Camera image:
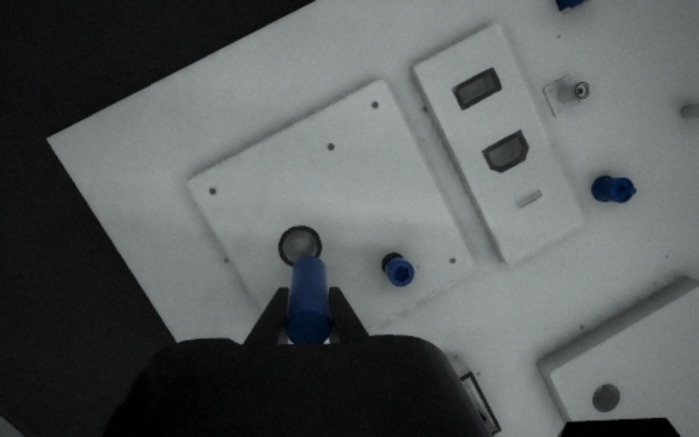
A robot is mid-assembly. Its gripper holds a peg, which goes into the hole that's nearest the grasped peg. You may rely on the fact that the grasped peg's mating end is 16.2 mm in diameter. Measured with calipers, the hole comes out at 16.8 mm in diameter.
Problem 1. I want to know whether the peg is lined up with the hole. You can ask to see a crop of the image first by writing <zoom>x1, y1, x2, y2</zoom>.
<zoom>240, 180, 410, 350</zoom>
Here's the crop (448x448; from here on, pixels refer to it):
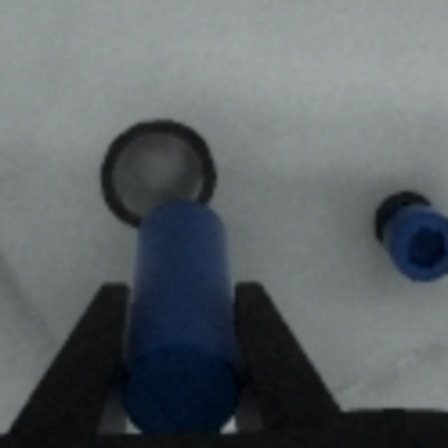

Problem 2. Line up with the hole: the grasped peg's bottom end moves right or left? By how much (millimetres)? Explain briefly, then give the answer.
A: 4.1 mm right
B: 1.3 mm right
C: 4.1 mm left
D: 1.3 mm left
Leading end at [182, 239], hole at [158, 177]
Gap along the axis ≈ 14.8 mm
Pushed straight in, it lands at [180, 221]
Its miss has a component of 21.7 px right
Scale that way ≈ 5.25 px/mm
Offset = 21.7 / 5.25 = 4.1 mm
=> C

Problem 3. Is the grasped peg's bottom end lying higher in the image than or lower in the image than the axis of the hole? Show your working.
Leading end at [182, 239], hole at [158, 177]
Gap along the axis ≈ 14.8 mm
Pushed straight in, it lands at [180, 221]
Its miss has a component of 44.6 px toward the bottom of the picture
Scale that way ≈ 5.13 px/mm
Offset = 44.6 / 5.13 = 8.7 mm
=> Lower

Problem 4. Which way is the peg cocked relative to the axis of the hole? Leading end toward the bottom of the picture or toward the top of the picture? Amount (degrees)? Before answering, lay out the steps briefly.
Leading end at [182, 239]
30 mm back along its center line: [181, 322]
If it were straight, that would be at [186, 286]
The difference has a component of 36.5 px toward the bottom of the picture
At about 6.37 px/mm, that's 36.5 / 6.37 = 5.7 mm
Its tail end leans asin(5.7 / 30) = 11° that way, so its leading end points toward the top of the picture
=> Up, 11 degrees

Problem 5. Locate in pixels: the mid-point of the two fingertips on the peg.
[172, 306]

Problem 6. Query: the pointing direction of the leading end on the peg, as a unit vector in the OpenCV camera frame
[-0.09, -0.30, 0.95]

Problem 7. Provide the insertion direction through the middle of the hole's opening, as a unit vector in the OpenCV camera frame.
[-0.12, -0.11, 0.99]

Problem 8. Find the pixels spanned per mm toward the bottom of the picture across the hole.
5.2

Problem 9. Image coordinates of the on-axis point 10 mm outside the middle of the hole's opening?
[158, 187]

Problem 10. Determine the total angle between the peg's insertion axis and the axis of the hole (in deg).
11 degrees
